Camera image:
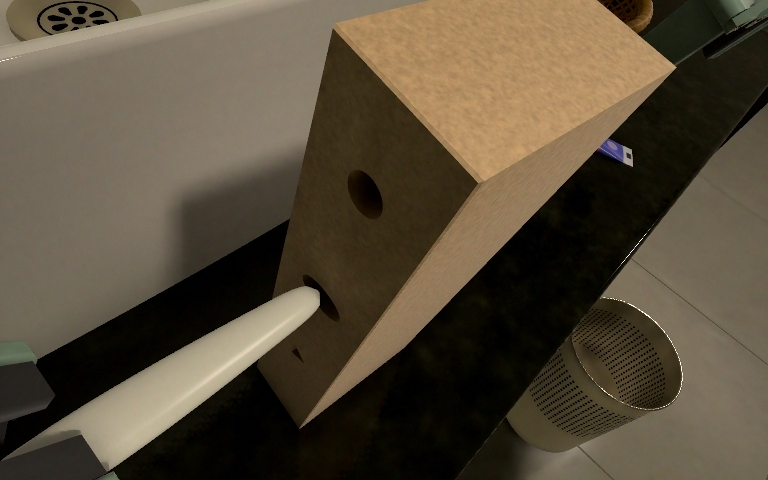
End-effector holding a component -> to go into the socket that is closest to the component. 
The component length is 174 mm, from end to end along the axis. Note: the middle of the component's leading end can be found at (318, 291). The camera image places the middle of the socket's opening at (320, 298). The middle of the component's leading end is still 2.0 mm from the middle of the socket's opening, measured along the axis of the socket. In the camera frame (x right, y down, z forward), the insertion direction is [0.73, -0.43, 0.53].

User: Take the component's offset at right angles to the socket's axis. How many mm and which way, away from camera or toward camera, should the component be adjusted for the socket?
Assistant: 5.5 mm away from the camera.
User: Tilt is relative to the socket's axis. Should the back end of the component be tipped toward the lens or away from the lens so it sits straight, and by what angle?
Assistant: Toward the lens, 5°
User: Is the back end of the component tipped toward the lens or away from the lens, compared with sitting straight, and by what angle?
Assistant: Away from the lens, 5°
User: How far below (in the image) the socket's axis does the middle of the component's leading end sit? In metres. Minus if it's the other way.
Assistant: -0.0015
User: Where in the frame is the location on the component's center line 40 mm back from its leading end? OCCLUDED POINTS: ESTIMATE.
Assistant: (138, 409)
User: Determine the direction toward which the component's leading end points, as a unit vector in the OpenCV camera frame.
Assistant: [0.75, -0.48, 0.45]
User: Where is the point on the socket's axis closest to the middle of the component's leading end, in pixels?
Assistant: (313, 302)
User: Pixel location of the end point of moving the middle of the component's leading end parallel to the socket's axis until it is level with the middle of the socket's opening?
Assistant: (325, 287)
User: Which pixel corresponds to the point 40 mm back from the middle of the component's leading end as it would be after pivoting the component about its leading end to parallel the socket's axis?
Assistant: (133, 404)
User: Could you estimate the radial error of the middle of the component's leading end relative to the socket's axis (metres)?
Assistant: 0.0057 m
